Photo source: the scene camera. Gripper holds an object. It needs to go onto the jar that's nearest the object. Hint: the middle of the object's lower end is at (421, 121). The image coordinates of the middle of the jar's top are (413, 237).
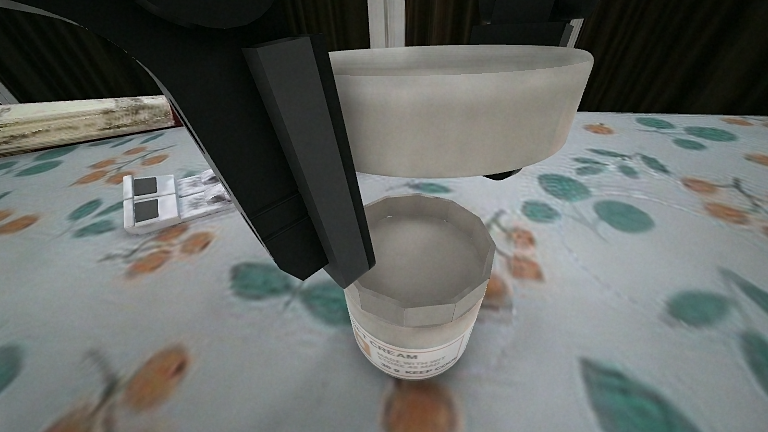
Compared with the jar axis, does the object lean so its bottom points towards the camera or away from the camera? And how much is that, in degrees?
Towards, 4.4 degrees

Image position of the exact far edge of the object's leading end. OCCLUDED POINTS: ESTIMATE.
(421, 96)

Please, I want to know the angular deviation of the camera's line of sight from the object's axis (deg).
74.5 degrees

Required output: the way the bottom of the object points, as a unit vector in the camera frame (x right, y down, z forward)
[0.03, 0.81, 0.58]

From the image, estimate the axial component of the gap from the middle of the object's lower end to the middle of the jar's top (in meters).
0.0361 m

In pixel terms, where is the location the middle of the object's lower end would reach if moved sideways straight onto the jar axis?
(418, 121)

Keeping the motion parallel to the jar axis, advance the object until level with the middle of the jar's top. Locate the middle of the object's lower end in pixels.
(415, 238)
